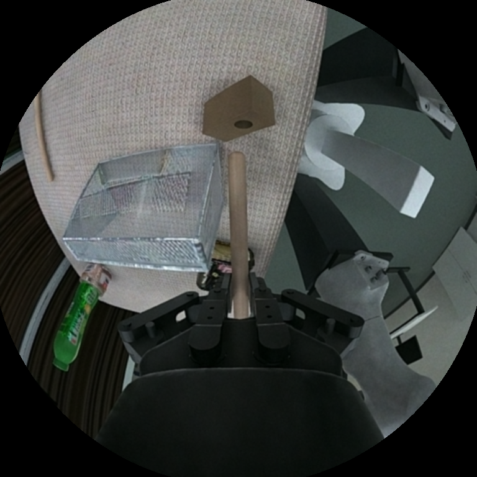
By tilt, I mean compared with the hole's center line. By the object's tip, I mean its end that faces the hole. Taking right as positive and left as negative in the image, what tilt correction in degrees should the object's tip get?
2°
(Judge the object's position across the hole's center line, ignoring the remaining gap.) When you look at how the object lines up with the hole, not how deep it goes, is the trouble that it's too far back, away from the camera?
Yes
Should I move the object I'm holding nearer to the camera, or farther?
I should move it nearer.
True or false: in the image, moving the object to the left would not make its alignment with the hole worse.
False
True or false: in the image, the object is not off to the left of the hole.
False
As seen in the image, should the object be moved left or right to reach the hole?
Right
